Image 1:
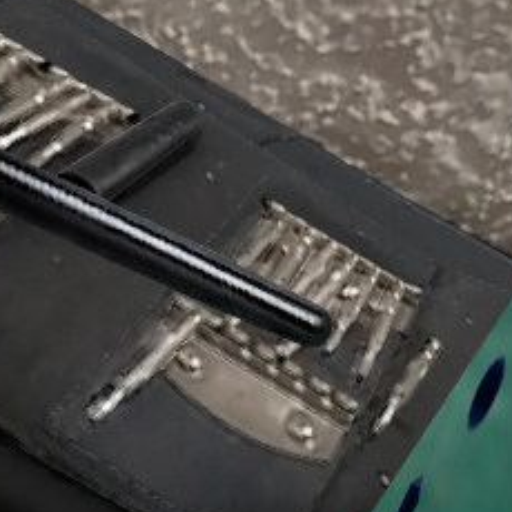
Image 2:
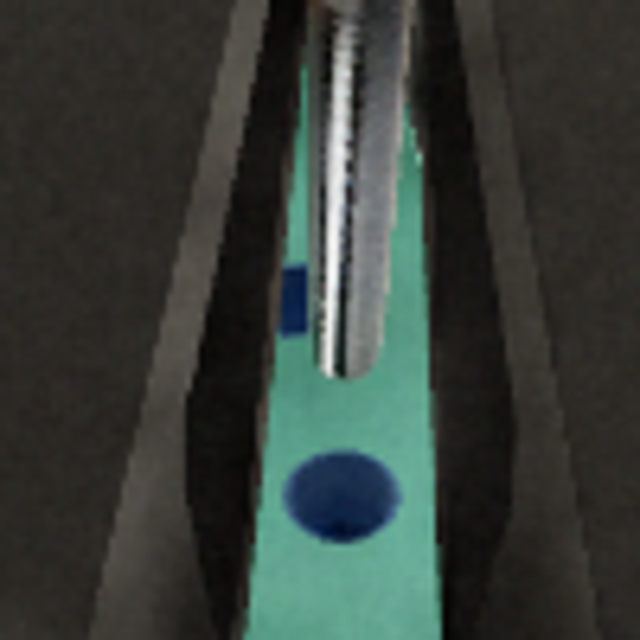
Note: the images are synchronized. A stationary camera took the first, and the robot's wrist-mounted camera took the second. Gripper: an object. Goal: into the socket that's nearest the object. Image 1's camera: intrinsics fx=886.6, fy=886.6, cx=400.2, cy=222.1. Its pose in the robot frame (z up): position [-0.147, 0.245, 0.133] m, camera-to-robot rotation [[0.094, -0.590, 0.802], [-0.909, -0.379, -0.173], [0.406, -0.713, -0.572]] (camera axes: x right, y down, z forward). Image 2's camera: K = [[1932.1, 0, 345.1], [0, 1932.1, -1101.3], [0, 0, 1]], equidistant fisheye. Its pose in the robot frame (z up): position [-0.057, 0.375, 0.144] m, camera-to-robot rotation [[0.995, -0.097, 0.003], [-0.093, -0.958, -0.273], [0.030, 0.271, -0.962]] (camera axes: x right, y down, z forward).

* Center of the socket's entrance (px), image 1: [486, 392]
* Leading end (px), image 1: [331, 335]
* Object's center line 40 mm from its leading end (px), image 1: [33, 196]
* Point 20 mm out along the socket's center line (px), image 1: [341, 324]
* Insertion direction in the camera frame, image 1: [0.89, 0.44, 0.09]
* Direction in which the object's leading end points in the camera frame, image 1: [0.90, 0.43, 0.07]
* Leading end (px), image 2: [344, 366]
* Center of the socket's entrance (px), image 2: [341, 495]
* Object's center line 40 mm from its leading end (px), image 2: [356, 73]
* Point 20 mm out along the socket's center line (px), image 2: [344, 393]
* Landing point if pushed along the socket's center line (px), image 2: [341, 473]
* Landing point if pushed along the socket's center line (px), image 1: [477, 404]
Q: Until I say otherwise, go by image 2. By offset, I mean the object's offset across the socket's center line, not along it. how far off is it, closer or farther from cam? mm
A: farther, 2.5 mm
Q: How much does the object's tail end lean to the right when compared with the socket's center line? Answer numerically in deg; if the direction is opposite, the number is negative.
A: 0
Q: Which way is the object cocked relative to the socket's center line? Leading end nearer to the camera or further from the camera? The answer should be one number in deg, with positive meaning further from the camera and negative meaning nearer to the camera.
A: -1
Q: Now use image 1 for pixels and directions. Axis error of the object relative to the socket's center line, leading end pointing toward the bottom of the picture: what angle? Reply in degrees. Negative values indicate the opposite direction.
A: 0
